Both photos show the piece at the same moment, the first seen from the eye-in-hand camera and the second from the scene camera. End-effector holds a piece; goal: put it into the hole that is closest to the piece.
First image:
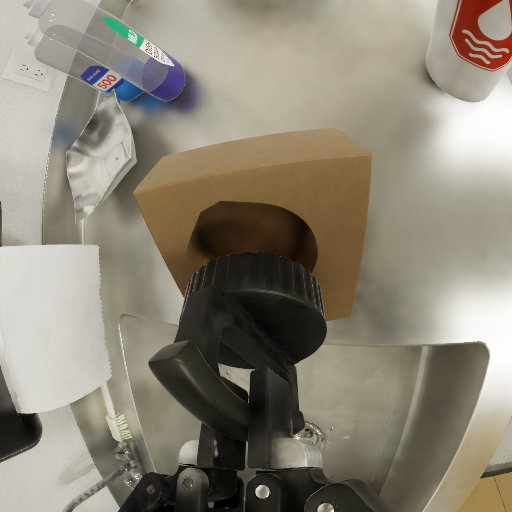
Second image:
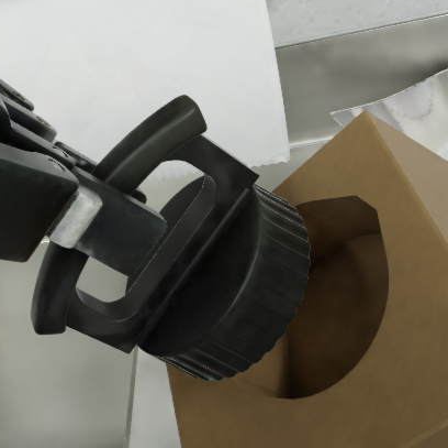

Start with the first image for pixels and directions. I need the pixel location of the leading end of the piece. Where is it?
(253, 303)
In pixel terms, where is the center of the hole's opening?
(253, 261)
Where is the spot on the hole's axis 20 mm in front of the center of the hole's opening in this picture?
(254, 288)
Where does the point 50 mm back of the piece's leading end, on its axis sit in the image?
(248, 398)
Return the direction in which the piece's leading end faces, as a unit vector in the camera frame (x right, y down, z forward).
[0.04, -0.64, 0.77]
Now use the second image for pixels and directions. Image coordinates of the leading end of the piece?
(233, 284)
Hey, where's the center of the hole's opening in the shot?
(298, 295)
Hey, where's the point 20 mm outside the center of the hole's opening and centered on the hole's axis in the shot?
(256, 275)
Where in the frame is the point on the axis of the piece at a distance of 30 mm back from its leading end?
(166, 247)
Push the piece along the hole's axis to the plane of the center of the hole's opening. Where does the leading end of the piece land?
(278, 305)
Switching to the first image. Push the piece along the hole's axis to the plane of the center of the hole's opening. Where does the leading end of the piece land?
(252, 273)
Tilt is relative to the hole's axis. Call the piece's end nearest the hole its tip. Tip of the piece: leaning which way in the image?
Right
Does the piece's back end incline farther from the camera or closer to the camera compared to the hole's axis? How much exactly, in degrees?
0°
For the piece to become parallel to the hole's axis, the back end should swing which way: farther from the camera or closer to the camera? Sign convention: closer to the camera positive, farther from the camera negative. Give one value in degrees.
0
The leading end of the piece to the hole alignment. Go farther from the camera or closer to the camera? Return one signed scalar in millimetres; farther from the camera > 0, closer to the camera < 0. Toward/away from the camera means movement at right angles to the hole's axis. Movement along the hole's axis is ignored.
-9.4
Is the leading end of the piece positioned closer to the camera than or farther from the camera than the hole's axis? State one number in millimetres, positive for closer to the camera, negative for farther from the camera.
-9.4
